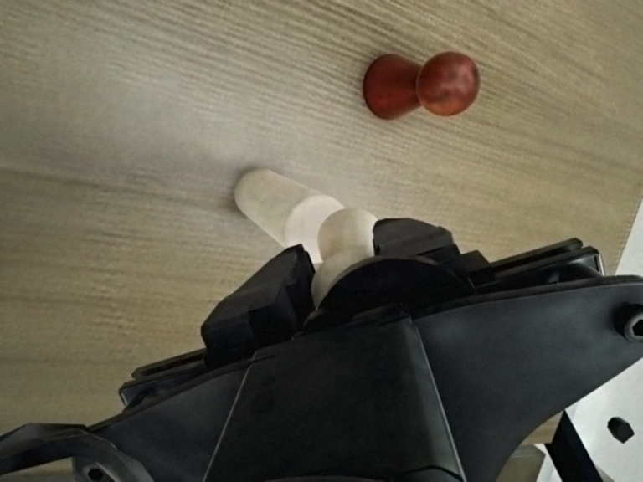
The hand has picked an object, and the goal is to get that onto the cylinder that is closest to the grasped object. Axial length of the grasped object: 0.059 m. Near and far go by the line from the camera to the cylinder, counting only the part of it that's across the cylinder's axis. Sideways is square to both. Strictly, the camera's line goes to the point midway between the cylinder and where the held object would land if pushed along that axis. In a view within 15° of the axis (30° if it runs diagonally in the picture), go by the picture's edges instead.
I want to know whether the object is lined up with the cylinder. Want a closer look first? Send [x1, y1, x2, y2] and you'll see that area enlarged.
[200, 70, 450, 320]
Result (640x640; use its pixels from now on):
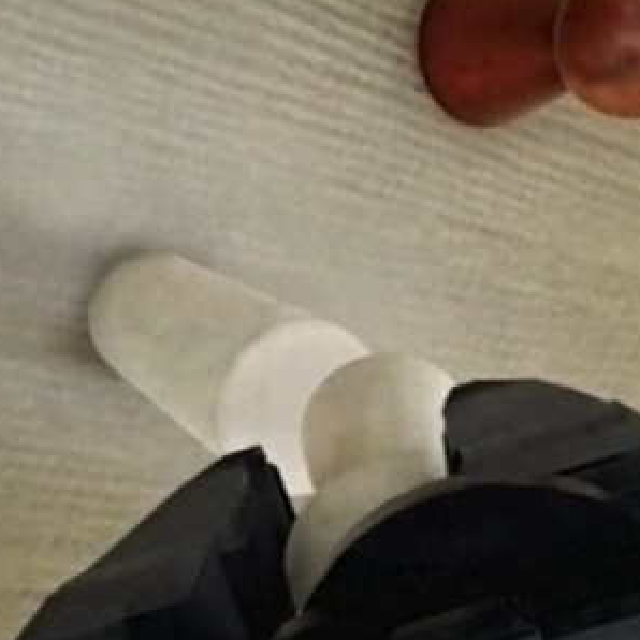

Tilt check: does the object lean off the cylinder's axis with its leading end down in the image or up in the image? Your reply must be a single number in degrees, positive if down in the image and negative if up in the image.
-14

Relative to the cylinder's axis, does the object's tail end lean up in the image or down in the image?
down

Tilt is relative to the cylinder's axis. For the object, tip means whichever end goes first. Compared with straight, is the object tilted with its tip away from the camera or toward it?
It's tilted with its tip away from the camera.

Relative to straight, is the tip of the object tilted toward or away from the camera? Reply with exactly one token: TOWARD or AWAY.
AWAY

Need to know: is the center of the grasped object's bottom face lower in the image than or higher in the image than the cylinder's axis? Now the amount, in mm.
3.1 mm higher

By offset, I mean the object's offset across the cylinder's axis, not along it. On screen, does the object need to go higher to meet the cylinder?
No

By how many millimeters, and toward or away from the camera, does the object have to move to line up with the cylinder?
1.7 mm away from the camera.

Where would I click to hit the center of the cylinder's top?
(305, 411)

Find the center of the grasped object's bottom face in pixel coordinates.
(387, 436)

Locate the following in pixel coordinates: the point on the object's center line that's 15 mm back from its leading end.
(387, 467)

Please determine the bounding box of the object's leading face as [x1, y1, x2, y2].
[301, 351, 474, 517]

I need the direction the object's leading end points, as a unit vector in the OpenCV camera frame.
[0.06, -0.27, 0.96]

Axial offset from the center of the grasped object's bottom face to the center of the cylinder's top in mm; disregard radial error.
29.0 mm

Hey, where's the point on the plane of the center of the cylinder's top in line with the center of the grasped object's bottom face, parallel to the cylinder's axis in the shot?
(307, 389)

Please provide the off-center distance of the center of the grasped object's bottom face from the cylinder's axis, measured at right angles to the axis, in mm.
3.5
